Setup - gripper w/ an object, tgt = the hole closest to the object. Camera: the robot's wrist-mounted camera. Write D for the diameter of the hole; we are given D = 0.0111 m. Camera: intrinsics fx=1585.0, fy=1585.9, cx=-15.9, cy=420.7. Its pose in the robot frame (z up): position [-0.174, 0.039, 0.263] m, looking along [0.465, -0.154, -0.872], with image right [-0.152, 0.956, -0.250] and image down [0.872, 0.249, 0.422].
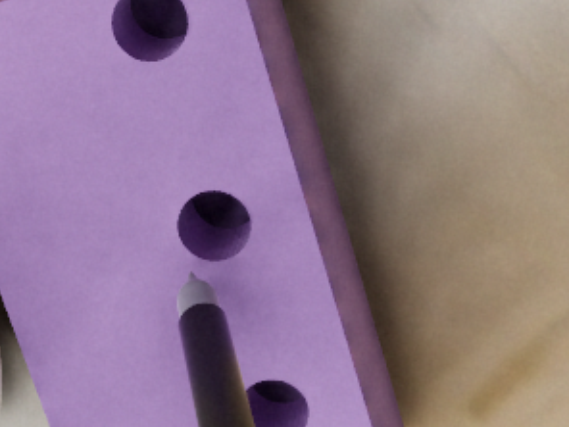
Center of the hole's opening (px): (214, 226)
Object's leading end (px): (191, 273)
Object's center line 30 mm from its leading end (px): (216, 381)
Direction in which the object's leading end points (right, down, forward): [-0.01, -0.57, 0.82]
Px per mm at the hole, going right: 6.7
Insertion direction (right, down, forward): [0.25, -0.42, 0.87]

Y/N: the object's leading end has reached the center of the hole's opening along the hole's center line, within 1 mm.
Yes
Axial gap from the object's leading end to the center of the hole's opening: 0.07 cm
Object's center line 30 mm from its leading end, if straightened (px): (161, 348)
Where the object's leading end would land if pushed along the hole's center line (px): (191, 271)

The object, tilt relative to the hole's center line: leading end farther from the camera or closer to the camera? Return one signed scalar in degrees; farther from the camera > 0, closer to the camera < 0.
-4.4

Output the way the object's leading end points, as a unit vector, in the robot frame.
[-0.11, -0.28, -0.95]

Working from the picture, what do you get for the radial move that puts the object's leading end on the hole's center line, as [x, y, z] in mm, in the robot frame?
[-7.9, 1.7, 0.0]

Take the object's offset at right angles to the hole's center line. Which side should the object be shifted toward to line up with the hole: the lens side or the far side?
the lens side

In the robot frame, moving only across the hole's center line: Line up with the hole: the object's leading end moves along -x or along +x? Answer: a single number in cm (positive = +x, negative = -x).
-0.79

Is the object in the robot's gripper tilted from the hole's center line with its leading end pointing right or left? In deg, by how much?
Left, 16.8°

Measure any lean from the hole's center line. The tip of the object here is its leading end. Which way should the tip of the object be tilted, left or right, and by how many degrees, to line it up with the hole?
Right, 16.8 degrees

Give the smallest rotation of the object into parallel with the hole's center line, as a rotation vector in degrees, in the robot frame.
[16, -7, 0]
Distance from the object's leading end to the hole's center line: 0.81 cm
